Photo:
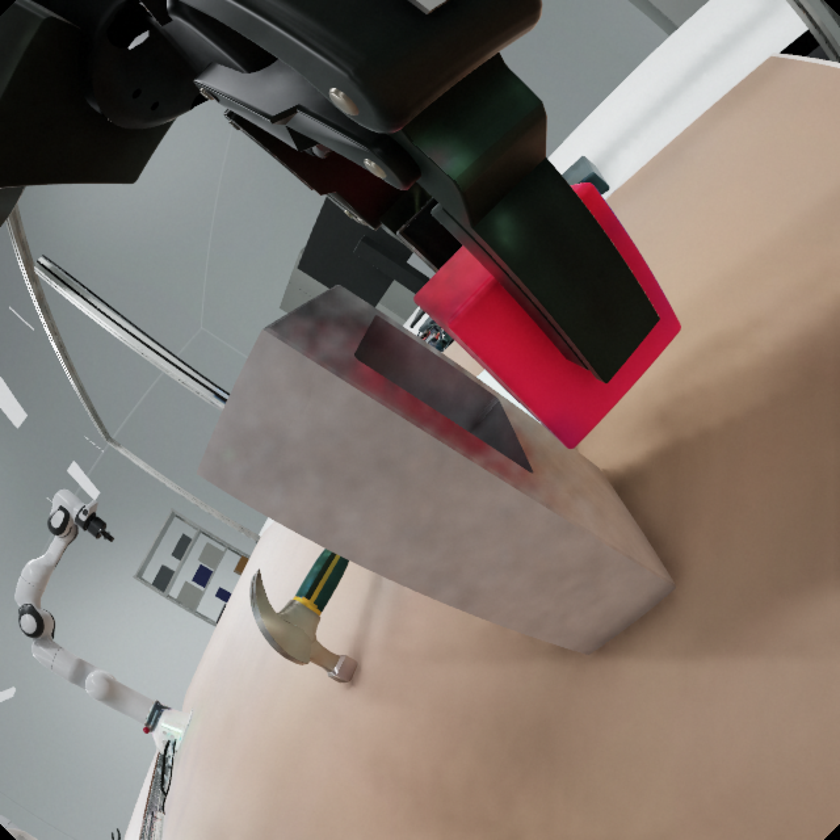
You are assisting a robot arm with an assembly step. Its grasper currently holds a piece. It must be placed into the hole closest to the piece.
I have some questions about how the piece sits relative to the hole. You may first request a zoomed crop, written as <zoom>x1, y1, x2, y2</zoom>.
<zoom>270, 160, 640, 530</zoom>
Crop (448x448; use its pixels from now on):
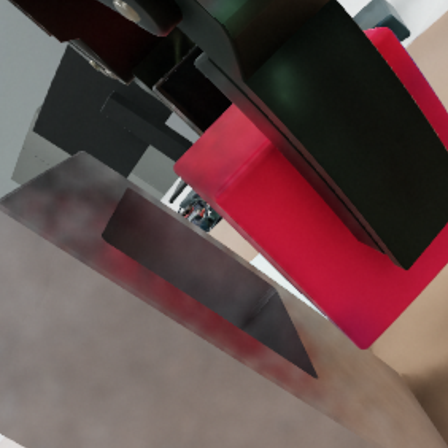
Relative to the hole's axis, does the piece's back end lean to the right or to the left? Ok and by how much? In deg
6° right
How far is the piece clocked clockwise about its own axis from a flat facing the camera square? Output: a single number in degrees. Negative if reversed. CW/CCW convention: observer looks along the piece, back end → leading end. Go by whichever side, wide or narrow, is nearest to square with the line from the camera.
-26
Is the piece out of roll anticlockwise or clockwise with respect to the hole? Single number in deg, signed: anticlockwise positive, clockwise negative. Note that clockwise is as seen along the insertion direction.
7
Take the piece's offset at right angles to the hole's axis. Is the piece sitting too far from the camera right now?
Yes
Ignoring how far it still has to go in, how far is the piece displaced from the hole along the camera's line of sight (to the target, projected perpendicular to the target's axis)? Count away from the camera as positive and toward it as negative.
+2.5 mm
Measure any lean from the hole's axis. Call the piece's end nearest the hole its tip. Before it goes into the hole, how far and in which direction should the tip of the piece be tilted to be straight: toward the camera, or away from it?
10° away from the camera
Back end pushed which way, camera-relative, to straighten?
Toward the camera.
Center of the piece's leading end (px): (260, 251)
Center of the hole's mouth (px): (211, 269)
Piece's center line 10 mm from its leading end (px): (288, 222)
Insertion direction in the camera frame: [-0.58, 0.74, 0.34]
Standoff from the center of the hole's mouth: 10.5 mm
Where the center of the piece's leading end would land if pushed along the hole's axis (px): (234, 284)
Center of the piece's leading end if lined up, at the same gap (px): (237, 235)
